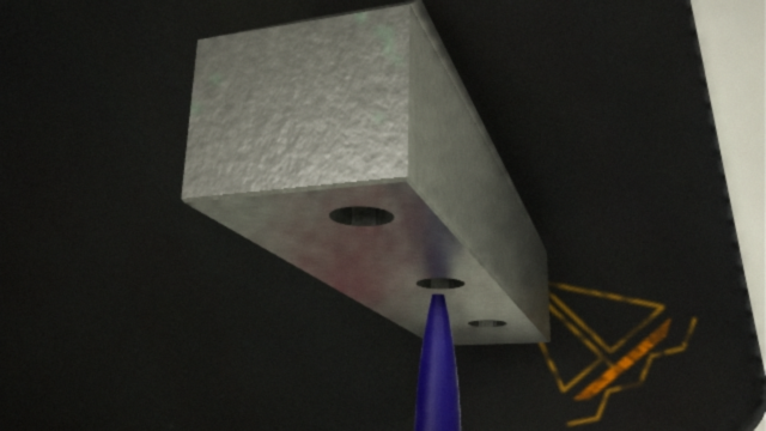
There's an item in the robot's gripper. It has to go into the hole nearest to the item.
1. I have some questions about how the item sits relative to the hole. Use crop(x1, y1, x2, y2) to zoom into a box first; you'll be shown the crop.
crop(320, 241, 510, 431)
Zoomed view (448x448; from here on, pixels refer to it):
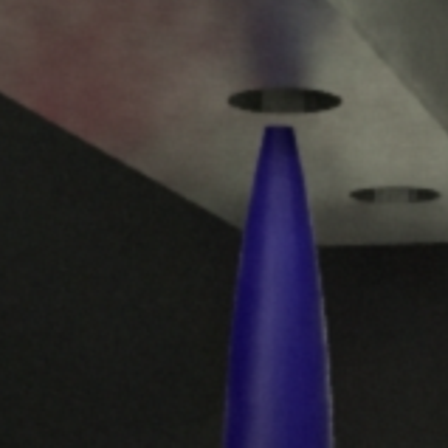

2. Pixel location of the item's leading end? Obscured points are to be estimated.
(279, 126)

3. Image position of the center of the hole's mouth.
(284, 101)

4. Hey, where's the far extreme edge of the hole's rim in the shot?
(284, 114)

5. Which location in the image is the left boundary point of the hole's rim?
(226, 100)

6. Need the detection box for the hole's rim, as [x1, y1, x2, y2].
[227, 88, 342, 113]

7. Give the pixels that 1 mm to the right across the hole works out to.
11.9

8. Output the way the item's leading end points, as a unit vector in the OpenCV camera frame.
[0.02, -0.99, 0.17]

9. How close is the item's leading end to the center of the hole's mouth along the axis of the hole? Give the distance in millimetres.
1.4 mm

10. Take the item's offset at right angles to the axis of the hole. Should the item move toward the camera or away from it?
toward

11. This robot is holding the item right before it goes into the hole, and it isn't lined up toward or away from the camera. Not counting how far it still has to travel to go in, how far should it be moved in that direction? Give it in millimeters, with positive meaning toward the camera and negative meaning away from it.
+3.6 mm

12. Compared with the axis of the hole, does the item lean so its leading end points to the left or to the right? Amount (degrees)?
0 deg

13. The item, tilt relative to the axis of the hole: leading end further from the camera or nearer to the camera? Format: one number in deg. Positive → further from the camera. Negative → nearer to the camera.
-8
